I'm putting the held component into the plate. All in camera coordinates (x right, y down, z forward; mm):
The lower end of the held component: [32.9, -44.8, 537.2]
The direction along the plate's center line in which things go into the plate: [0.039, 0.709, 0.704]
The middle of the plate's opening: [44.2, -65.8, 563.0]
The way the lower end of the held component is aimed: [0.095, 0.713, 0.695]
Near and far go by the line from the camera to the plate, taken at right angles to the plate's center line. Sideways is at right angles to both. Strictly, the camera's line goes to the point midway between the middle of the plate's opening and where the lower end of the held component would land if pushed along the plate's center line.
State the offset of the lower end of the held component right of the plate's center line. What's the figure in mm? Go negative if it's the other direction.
-9.2
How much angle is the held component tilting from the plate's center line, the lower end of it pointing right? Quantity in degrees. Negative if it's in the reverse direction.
3
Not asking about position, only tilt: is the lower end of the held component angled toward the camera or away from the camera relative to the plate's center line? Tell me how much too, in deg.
0°
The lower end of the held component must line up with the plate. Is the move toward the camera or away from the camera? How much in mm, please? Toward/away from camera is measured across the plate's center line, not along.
away, 33.7 mm
